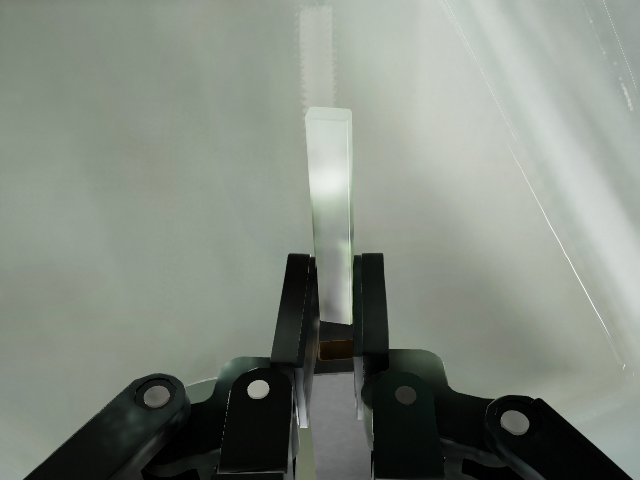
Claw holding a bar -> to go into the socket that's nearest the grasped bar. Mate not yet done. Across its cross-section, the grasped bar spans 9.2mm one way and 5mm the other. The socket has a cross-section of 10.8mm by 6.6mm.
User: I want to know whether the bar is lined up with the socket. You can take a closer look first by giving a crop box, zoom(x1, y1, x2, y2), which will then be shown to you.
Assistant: zoom(250, 210, 440, 400)
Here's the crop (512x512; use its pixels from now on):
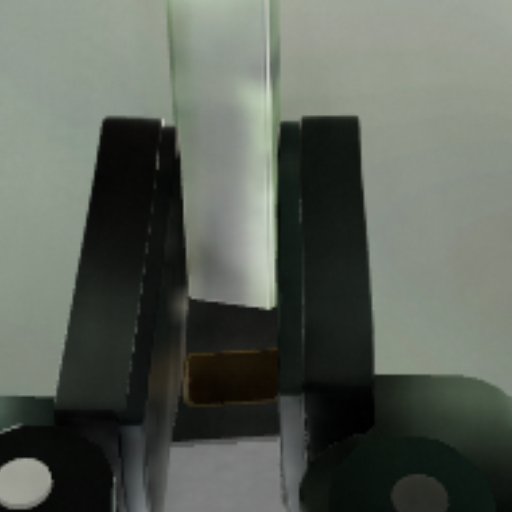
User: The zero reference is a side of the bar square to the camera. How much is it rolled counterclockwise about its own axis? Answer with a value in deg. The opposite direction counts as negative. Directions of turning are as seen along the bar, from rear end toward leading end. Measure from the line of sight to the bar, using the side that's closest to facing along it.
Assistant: -13.4
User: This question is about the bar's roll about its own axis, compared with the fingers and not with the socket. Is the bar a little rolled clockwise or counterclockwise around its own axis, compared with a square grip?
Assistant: Clockwise
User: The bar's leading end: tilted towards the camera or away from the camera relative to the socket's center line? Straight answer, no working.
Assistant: Away
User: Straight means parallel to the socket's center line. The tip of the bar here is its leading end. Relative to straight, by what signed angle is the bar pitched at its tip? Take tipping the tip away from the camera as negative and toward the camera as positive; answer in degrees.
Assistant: -1.7°
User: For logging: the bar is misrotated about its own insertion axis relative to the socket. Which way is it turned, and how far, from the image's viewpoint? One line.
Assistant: clockwise 15.0 degrees
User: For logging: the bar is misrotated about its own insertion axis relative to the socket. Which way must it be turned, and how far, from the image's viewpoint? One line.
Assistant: counterclockwise 15.0 degrees
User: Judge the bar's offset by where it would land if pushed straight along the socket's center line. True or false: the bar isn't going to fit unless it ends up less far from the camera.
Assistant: True
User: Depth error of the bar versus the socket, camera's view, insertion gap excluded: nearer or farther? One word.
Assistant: farther
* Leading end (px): (235, 287)
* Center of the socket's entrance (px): (241, 376)
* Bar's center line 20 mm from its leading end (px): (228, 134)
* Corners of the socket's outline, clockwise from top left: (186, 356), (292, 349), (297, 398), (188, 405)
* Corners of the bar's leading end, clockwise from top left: (194, 264), (285, 275), (276, 312), (183, 300)
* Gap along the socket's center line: 10.3 mm
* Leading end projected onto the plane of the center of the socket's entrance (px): (238, 360)
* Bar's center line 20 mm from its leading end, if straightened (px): (227, 130)
